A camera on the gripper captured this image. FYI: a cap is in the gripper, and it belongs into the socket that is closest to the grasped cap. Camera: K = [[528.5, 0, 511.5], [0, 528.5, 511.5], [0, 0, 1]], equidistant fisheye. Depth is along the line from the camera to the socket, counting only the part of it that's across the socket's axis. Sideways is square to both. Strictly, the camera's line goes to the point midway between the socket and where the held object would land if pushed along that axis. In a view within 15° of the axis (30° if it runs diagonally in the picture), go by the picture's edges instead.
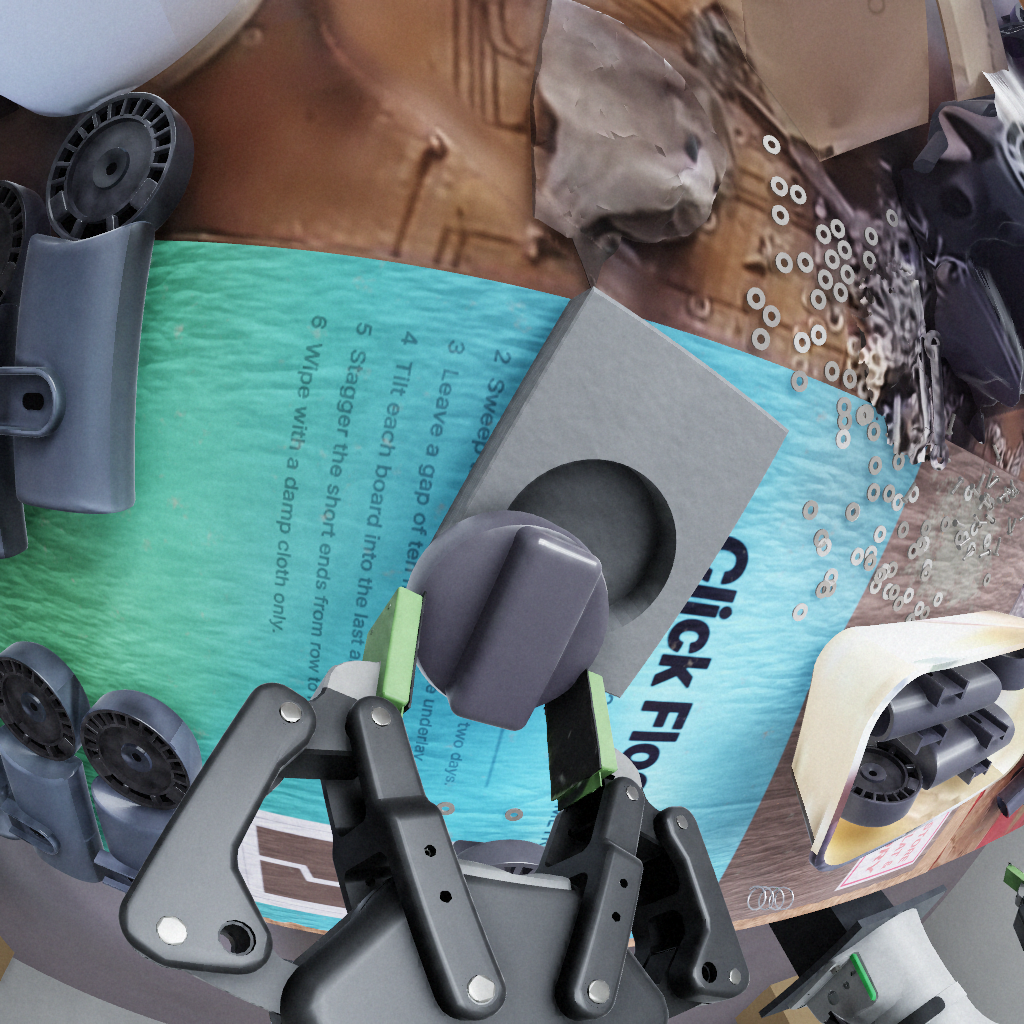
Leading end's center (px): [501, 606]
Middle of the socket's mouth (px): [589, 553]
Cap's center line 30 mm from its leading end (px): [529, 643]
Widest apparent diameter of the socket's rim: 189 px
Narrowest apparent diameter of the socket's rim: 171 px
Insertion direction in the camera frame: [-0.12, -0.26, 0.96]
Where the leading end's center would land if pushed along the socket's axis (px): [499, 597]
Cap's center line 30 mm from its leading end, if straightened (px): [513, 654]

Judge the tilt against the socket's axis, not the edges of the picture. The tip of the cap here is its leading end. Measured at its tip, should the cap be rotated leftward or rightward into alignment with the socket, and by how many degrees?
Rightward, 10°

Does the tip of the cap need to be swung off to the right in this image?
Yes.

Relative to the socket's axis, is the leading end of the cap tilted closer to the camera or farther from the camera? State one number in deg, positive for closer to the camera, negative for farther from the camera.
-1
